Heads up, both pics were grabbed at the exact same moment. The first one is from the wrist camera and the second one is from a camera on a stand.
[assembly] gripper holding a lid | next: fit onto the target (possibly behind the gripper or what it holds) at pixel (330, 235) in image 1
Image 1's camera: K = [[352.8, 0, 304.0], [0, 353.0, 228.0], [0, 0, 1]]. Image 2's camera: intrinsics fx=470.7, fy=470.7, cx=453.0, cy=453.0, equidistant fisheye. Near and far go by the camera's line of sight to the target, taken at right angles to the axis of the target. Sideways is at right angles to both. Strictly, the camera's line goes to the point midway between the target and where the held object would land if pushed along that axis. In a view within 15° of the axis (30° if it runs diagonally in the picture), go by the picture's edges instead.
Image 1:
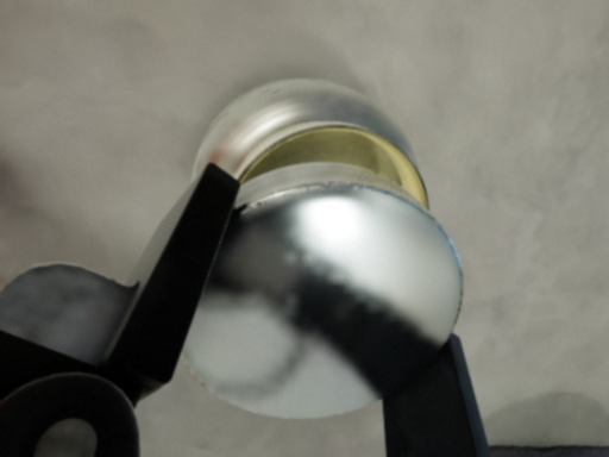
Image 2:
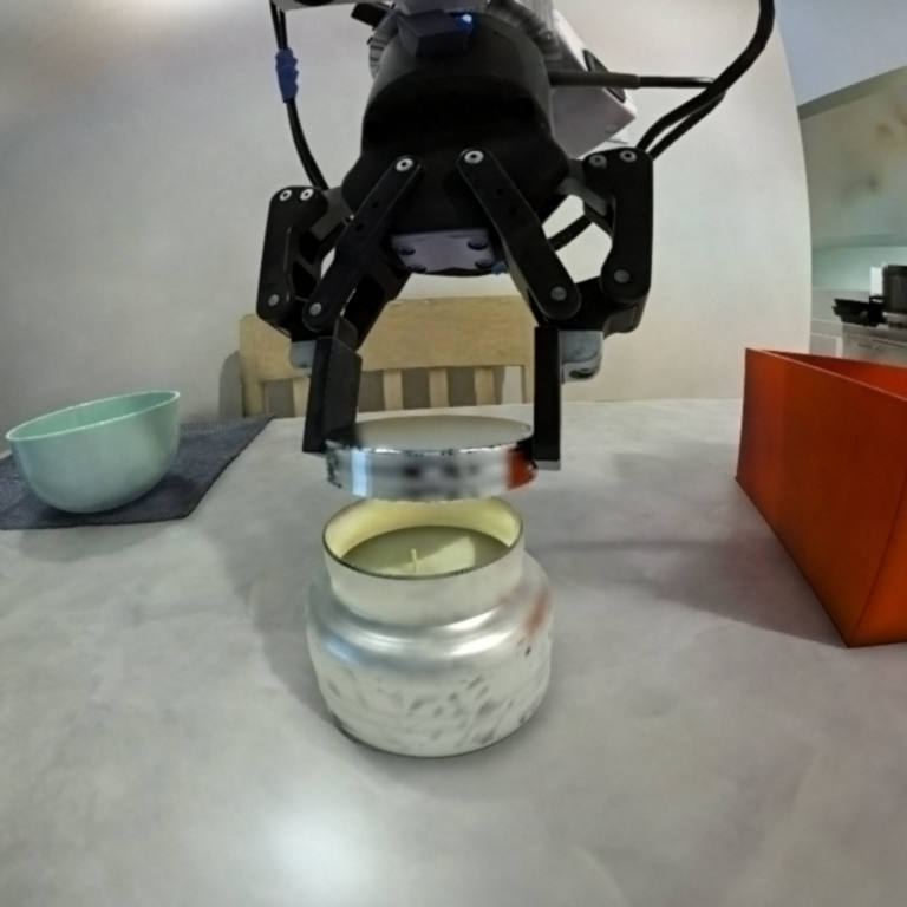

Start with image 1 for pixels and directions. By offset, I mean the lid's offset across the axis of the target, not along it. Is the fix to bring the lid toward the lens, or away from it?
Toward the lens, 4.0 mm.
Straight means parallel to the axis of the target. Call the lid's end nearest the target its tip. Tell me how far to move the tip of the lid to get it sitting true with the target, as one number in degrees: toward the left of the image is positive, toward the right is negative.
5°
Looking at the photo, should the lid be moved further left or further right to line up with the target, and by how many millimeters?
Further right, 10.0 mm
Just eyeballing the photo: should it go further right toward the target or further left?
It should go further right.
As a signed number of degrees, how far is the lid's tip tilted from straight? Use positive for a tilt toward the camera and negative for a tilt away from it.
+2°
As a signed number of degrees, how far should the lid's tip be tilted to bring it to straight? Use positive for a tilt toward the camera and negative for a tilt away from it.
-2°
